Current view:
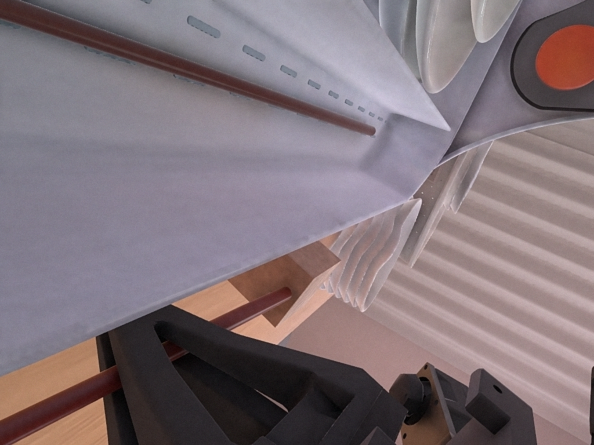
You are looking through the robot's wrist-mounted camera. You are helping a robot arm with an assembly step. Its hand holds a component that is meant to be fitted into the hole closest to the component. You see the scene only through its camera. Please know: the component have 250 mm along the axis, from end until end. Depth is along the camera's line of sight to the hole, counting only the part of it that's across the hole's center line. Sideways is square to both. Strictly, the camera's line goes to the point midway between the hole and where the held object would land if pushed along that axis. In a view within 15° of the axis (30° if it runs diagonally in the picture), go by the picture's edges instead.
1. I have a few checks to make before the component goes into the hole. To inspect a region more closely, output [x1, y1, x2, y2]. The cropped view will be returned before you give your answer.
[220, 240, 320, 340]
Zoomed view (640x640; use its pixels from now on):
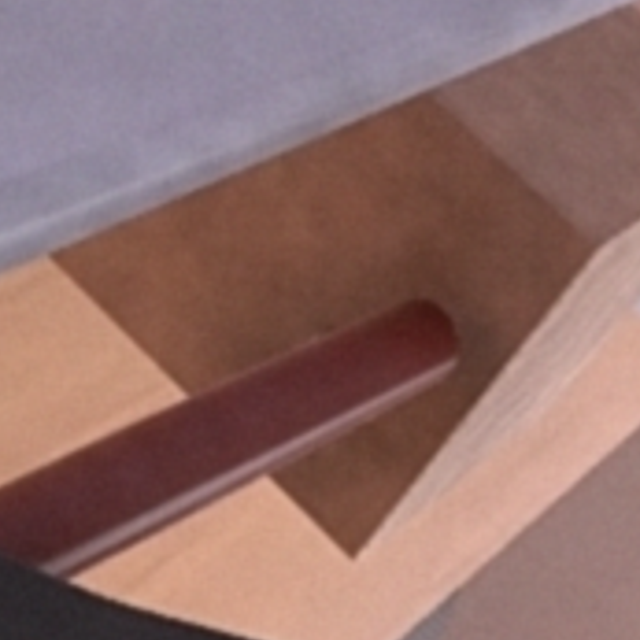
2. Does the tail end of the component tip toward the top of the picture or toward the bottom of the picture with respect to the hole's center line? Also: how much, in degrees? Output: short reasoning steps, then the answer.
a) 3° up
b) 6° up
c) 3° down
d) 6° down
Leading end at x=420, y=340
30 mm back along its center line: x=192, y=453
If it were straight, that would be at x=204, y=478
The difference has a component of 27.2 px toward the top of the picture
At about 15.92 px/mm, that's 27.2 / 15.92 = 1.7 mm
Its tail end leans asin(1.7 / 30) = 3° that way, so its leading end points toward the bottom of the picture
So: a
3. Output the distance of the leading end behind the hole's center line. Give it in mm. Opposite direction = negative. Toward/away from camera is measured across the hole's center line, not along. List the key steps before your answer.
Leading end at x=420, y=340, hole at x=346, y=374
Gap along the axis ≈ 2.4 mm
Pushed straight in, it lands at x=435, y=331
Its miss has a component of 98.6 px toward the viewer
Scale that way ≈ 11.1 px/mm
Offset = 98.6 / 11.1 = 8.9 mm
So: -8.9
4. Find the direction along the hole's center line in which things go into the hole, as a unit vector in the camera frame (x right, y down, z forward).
[0.43, -0.13, 0.89]
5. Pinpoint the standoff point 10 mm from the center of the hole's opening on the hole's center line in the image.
x=280, y=416
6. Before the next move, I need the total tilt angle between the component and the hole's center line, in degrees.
3°
